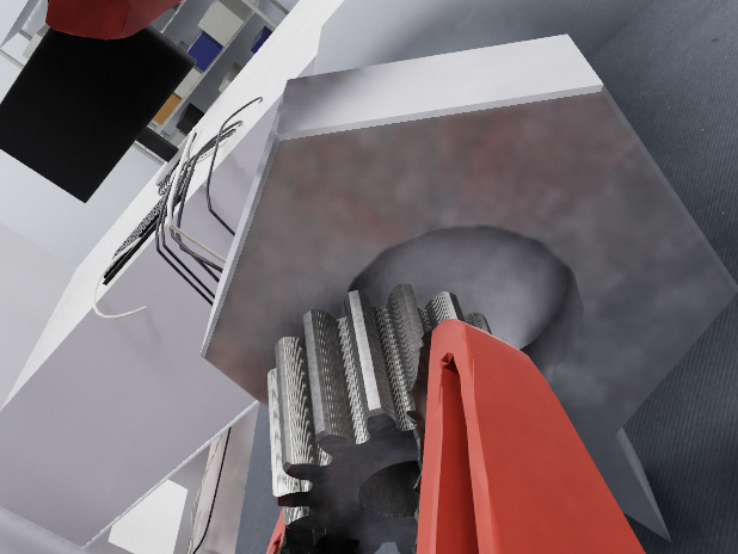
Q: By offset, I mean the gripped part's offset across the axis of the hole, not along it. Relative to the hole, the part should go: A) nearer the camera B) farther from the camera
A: A

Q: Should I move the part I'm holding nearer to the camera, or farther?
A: I should move it nearer.

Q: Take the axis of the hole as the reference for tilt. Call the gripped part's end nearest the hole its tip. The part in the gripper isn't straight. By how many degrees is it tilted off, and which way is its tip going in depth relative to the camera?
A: 6°, tip toward the camera

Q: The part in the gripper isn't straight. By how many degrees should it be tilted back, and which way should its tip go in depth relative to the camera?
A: 6°, tip away from the camera

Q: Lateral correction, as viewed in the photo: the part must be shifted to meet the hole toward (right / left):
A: Right

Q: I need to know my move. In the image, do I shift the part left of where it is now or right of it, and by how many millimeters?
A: Right of it, 14.9 mm

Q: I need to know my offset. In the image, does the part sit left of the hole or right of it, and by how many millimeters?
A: Left of it, 14.9 mm

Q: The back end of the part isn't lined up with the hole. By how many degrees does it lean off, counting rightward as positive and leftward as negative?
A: +7°
